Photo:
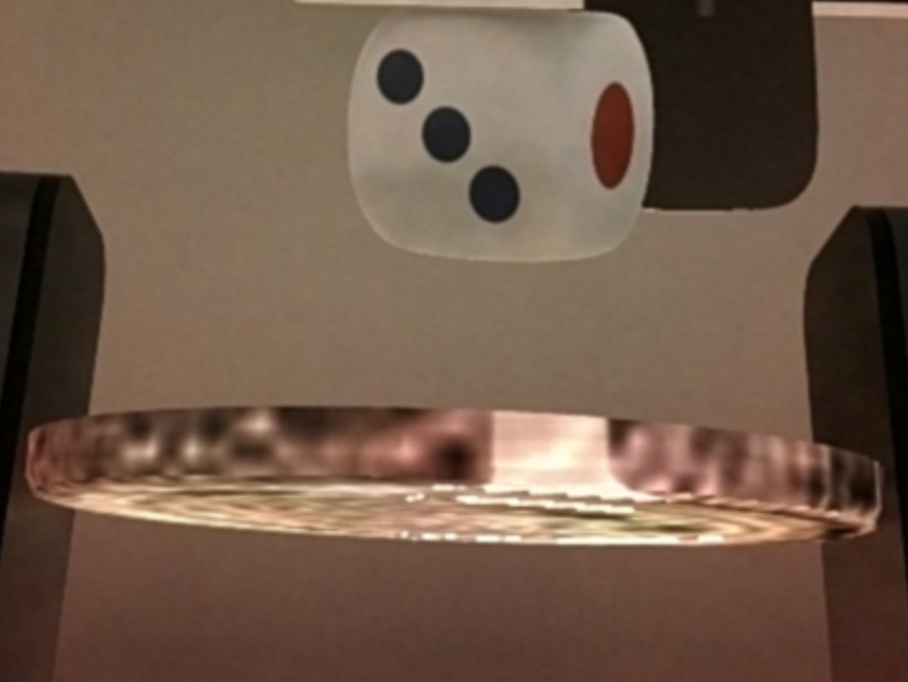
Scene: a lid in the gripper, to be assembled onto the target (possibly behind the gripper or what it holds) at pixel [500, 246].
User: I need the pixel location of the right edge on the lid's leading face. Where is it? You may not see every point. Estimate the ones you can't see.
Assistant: (871, 478)

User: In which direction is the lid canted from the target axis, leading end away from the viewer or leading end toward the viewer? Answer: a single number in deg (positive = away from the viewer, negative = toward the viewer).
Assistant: +21

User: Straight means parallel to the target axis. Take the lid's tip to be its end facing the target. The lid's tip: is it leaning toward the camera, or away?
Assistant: away

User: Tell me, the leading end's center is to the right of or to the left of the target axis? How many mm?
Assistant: Left, 3 mm

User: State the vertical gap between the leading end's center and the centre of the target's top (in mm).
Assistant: 15 mm

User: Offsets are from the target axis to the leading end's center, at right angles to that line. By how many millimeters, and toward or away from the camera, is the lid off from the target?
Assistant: 3 mm toward the camera.

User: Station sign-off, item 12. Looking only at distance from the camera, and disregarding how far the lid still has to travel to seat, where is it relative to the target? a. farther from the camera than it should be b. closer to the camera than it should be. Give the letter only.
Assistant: b

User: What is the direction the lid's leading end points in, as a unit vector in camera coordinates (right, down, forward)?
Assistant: [0.04, -0.94, 0.34]

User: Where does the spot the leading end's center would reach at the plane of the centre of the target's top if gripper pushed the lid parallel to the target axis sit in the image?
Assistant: (455, 251)

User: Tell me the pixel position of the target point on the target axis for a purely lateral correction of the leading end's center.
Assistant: (495, 452)

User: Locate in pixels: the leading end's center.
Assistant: (450, 462)
